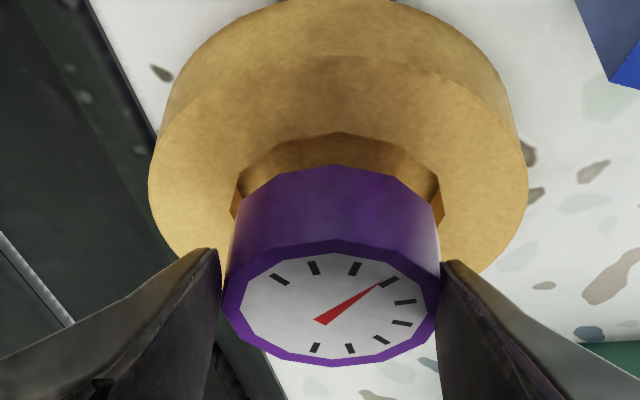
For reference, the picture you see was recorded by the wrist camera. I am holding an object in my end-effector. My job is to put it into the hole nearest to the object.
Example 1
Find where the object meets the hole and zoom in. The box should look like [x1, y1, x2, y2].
[120, 0, 500, 380]
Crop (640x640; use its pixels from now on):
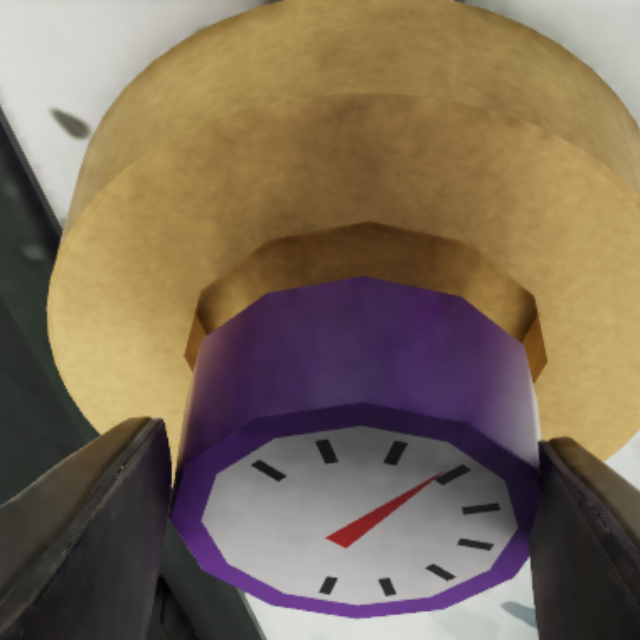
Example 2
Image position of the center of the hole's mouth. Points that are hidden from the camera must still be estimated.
(365, 358)
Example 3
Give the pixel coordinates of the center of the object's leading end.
(361, 400)
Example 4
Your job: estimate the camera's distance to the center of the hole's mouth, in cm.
17.3 cm
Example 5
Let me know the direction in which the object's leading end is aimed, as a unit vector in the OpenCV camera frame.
[0.03, -0.74, 0.68]
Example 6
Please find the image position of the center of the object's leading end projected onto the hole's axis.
(365, 423)
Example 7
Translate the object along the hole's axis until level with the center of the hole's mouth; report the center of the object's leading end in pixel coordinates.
(361, 334)
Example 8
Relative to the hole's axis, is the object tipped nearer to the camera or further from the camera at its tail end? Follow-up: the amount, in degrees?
1 degree further
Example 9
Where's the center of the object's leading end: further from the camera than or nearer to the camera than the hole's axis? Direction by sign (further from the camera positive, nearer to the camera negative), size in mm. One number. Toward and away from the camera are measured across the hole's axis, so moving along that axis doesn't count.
-5.1
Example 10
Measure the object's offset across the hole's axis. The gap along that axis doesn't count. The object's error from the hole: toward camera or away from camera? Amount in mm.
Toward camera, 5.1 mm.
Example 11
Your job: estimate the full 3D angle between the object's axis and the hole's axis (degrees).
1
